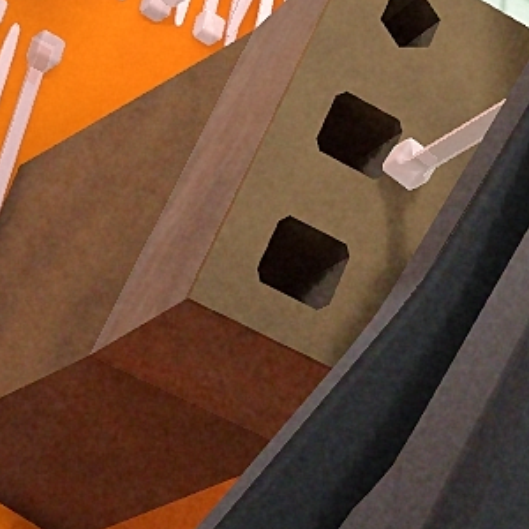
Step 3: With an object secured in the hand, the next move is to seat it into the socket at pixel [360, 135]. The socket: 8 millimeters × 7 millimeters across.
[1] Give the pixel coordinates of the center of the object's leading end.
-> x=401, y=169
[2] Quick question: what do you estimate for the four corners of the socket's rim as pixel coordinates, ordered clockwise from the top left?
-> x=339, y=87, x=406, y=123, x=380, y=183, x=312, y=147
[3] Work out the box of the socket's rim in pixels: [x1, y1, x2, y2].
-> [312, 87, 406, 183]
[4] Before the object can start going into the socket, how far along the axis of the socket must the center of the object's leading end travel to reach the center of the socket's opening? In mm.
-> 1.0 mm
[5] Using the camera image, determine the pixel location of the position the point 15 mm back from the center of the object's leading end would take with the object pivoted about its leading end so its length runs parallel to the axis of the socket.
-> x=465, y=131
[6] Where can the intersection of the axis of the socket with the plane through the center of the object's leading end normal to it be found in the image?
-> x=363, y=132
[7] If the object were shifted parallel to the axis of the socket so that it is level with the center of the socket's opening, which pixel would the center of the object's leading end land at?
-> x=397, y=171
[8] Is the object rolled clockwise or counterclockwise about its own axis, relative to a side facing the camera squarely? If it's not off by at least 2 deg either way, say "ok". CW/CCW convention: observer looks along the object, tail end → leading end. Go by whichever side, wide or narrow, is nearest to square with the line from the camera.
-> Counterclockwise
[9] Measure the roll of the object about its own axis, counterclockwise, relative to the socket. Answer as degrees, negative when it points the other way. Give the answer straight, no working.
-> -10
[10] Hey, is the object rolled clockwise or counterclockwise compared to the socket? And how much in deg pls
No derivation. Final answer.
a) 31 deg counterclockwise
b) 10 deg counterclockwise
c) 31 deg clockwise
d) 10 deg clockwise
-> d
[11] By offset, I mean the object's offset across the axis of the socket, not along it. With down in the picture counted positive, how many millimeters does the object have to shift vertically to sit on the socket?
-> -3.2 mm
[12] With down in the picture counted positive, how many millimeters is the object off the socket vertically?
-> 3.2 mm
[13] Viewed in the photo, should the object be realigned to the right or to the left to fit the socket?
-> Left
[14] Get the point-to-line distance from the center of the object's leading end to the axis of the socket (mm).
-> 5.4
